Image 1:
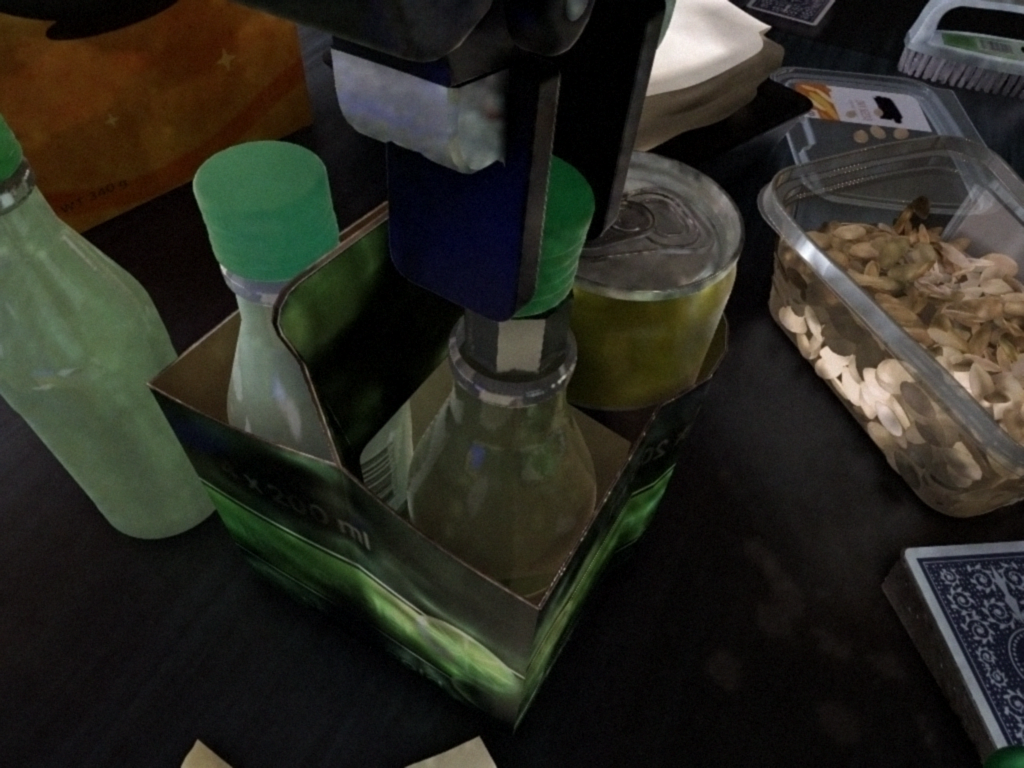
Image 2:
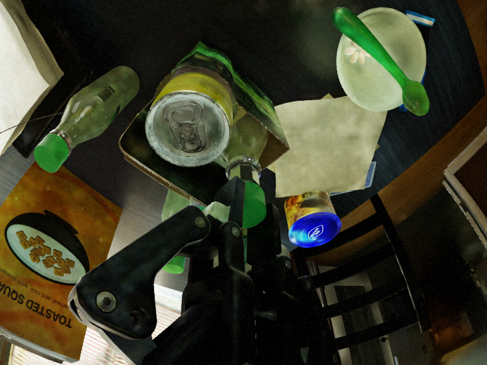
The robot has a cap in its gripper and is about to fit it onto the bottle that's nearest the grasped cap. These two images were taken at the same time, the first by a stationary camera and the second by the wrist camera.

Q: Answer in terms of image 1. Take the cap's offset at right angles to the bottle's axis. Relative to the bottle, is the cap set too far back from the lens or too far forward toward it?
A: Too far forward toward the lens, 0.9 mm.
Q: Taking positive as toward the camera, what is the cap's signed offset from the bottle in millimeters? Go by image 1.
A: +0.9 mm
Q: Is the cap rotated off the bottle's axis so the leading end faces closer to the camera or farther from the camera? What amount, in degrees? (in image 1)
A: Closer, 2°
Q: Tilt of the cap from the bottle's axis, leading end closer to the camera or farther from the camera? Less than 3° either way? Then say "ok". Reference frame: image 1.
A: ok
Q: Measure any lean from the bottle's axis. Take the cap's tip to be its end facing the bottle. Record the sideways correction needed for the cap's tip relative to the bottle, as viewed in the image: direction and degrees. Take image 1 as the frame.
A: Right, 7°
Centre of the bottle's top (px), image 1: (518, 281)
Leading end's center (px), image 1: (498, 271)
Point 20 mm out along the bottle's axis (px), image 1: (525, 185)
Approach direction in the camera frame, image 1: [-0.05, 0.63, 0.77]
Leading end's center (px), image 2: (244, 195)
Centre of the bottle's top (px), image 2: (244, 189)
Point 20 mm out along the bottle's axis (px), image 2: (246, 212)
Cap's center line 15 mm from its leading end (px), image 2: (245, 210)
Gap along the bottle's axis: 2.8 mm
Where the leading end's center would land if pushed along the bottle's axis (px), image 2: (244, 192)
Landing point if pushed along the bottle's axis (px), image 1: (497, 283)
